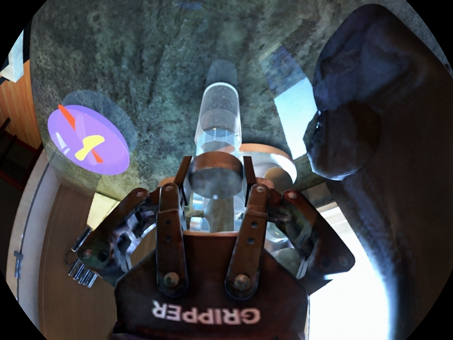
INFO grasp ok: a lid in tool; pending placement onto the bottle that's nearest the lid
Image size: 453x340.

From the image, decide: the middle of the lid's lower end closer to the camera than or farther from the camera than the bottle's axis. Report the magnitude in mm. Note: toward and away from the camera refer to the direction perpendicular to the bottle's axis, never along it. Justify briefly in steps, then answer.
Leading end at (216, 169), bottle at (217, 154)
Gap along the axis ≈ 15.3 mm
Pushed straight on, it lands at (217, 154)
Its miss has a component of 0.3 px farther from the camera
Scale that way ≈ 0.72 px/mm
Offset = 0.3 / 0.72 = 0.4 mm
Answer: Farther, 0.4 mm
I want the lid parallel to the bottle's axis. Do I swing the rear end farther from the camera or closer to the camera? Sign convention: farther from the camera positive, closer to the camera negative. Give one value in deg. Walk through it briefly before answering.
If it were straight, the lid would be seen about 57° from end-on
It's seen about 51° from end-on
Its rear end leans 57 - 51 = 6° closer to the camera, so its leading end points farther from the camera
Answer: 6
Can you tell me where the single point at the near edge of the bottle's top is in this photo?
(218, 139)
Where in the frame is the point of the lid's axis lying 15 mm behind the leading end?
(215, 185)
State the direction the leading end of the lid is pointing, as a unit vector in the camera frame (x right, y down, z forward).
[0.00, -0.78, 0.63]
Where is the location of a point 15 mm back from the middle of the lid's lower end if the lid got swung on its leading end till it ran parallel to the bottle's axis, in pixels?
(215, 186)
